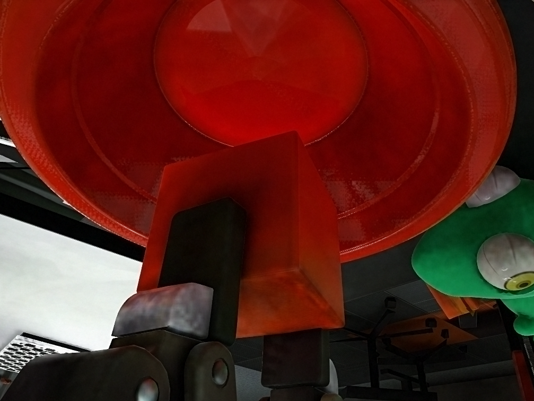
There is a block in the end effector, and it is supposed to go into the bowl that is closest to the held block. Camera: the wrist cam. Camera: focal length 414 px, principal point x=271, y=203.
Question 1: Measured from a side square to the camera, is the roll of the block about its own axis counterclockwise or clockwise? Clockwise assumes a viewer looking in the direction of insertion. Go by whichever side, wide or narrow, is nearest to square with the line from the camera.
Counterclockwise
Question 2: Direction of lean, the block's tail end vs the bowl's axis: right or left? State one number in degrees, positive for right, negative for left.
1
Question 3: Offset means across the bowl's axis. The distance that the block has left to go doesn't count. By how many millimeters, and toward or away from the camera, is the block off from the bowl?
2 mm away from the camera.
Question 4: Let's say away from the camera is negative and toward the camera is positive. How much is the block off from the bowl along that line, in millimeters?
-2 mm
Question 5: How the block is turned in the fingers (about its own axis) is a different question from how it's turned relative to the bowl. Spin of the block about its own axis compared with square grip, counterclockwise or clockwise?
Clockwise
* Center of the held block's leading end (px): x=255, y=187
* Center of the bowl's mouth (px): x=254, y=166
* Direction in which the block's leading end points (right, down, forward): [0.03, -0.82, 0.57]
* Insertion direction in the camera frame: [0.04, -0.82, 0.57]
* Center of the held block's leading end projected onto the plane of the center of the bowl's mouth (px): x=257, y=169
